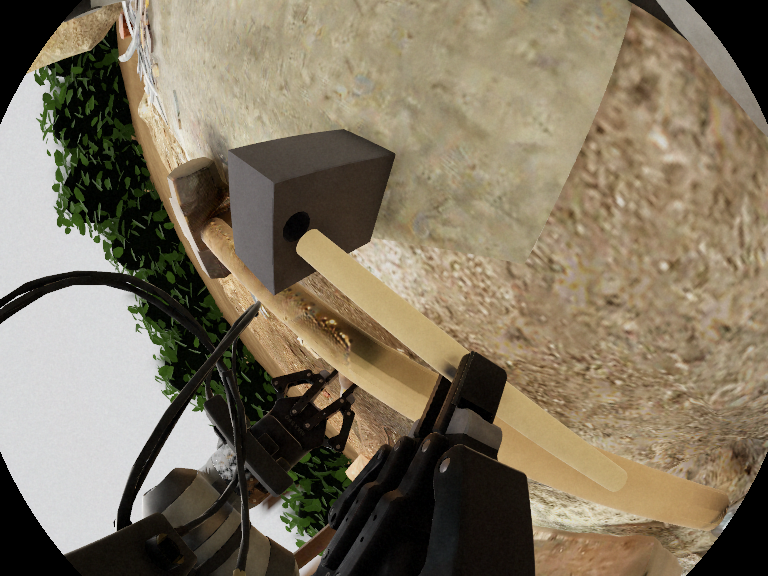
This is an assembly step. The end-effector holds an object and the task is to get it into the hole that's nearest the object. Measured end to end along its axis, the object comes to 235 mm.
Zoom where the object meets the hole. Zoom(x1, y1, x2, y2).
zoom(240, 210, 380, 350)
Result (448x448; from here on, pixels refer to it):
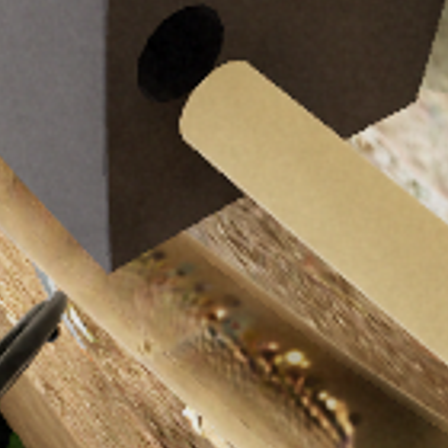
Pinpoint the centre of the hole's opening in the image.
[181, 54]
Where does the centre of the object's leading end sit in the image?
[208, 94]
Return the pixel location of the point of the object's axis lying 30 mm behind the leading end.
[369, 223]
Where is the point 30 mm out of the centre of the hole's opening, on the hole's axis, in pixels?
[330, 175]
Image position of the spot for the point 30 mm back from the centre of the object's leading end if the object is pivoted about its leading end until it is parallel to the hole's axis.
[356, 216]
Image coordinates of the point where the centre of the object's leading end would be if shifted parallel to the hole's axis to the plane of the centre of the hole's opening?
[194, 83]
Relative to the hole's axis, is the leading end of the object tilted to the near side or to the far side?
Near side
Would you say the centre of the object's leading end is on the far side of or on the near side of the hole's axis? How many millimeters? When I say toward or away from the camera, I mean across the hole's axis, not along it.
Far side, 6.8 mm
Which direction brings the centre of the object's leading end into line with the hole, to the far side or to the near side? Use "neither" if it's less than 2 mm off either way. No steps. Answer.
Near side
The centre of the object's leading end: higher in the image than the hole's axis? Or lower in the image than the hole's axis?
Lower
